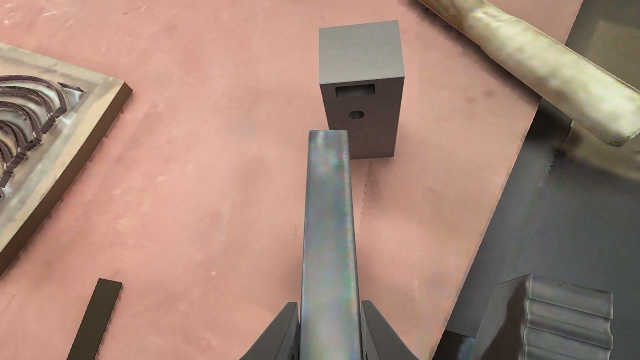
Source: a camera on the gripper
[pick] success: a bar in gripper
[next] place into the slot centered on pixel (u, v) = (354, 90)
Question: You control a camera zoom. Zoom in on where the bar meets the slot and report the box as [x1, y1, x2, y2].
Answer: [220, 10, 480, 270]
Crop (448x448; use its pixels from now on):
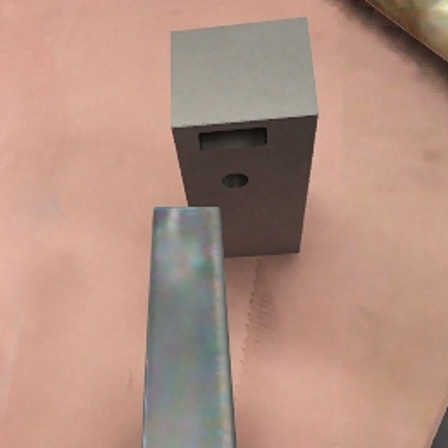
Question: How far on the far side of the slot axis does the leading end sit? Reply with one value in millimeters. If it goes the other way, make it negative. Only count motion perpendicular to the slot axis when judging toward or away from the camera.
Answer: 3.8
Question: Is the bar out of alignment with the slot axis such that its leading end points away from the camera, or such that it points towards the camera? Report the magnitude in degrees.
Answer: 20 deg away
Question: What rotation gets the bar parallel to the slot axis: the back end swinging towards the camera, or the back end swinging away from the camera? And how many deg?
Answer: 20 deg away
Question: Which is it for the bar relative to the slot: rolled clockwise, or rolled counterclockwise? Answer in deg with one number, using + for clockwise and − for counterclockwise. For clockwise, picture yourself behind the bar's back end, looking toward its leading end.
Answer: 7
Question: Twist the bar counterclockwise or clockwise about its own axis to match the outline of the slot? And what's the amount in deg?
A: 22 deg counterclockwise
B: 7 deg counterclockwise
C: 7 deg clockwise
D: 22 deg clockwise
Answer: B
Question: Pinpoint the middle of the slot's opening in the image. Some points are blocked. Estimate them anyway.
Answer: (232, 139)
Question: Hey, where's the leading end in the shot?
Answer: (186, 215)
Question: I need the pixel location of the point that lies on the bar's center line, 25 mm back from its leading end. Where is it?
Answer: (187, 276)
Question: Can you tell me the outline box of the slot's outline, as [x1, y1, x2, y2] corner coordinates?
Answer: [196, 126, 267, 151]
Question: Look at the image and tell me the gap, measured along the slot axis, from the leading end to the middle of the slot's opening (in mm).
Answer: 23.3
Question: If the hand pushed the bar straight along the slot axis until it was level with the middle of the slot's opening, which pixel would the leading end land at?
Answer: (185, 149)
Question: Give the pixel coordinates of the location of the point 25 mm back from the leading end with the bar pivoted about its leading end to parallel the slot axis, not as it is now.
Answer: (188, 294)
